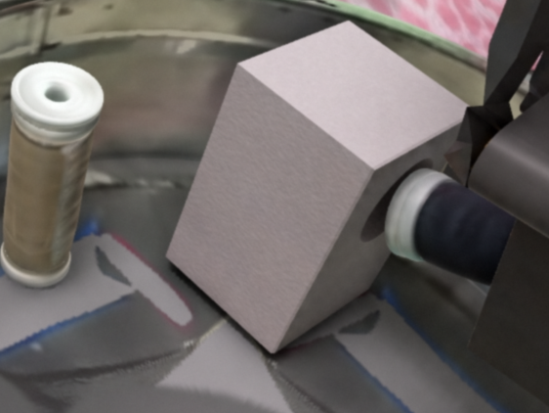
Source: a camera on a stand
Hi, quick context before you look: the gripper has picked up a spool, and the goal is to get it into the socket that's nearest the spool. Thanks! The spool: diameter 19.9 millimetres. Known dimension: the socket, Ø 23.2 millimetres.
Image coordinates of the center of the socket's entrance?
(396, 201)
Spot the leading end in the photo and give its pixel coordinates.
(411, 211)
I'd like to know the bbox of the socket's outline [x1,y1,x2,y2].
[360, 158, 432, 242]
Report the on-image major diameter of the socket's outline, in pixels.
108
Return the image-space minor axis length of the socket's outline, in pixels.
26
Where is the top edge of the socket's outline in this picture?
(432, 159)
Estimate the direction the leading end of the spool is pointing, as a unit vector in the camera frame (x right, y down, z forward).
[-0.62, -0.34, 0.71]
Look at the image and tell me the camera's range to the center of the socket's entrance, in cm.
22.5 cm
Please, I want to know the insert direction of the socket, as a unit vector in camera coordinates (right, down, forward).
[-0.66, -0.65, 0.38]
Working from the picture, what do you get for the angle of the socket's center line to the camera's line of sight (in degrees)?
76
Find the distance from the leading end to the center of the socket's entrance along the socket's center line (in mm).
4.1
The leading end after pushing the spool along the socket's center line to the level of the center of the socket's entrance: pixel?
(397, 200)
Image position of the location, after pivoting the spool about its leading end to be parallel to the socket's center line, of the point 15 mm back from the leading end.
(465, 254)
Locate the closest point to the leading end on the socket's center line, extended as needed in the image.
(410, 212)
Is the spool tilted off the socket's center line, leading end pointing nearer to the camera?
No
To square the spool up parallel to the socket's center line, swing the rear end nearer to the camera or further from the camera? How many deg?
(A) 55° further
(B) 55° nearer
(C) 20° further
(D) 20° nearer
C
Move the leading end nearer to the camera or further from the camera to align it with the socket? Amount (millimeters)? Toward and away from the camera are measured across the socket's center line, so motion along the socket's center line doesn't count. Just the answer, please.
0.1 mm further
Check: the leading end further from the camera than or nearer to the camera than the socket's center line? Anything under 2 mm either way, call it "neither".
neither
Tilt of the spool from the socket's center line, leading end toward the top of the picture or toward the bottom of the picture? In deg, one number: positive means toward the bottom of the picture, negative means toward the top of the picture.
17
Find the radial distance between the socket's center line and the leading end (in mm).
0.1
